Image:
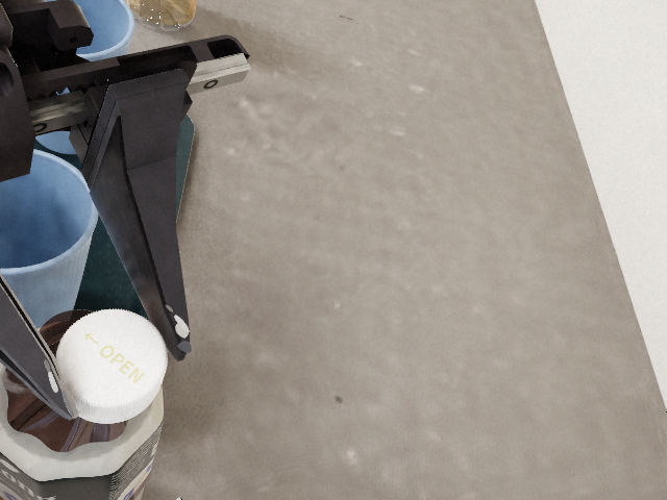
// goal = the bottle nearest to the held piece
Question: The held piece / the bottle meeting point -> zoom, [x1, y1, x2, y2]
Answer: [0, 210, 290, 500]
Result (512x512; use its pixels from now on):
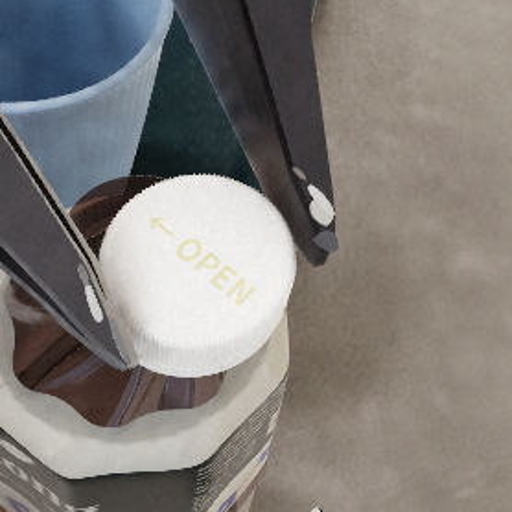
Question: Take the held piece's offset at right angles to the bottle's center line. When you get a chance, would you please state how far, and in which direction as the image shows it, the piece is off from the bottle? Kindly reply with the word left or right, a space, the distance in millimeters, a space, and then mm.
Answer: right 9.7 mm
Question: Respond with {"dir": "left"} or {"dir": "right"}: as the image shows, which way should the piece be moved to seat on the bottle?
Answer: {"dir": "left"}
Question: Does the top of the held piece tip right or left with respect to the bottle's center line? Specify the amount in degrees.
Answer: 2° right
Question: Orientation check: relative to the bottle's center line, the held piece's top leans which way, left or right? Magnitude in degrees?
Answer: 2° right
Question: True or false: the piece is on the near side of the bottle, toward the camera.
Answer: True
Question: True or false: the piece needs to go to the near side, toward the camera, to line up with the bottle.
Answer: False
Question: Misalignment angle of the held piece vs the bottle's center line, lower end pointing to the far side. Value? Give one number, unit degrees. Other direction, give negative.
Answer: 4
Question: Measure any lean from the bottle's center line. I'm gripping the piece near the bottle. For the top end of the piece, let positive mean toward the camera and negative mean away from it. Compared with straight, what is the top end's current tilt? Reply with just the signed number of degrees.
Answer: 4
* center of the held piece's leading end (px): (194, 289)
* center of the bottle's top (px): (136, 236)
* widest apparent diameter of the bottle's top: 152 px
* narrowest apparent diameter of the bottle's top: 126 px
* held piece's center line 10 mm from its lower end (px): (198, 268)
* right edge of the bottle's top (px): (211, 235)
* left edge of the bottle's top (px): (58, 236)
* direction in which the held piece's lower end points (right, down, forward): [-0.34, 0.50, 0.79]
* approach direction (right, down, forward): [-0.30, 0.56, 0.77]
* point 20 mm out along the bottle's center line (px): (136, 179)
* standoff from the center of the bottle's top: 0.0029 m
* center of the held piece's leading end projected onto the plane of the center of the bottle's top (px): (193, 297)
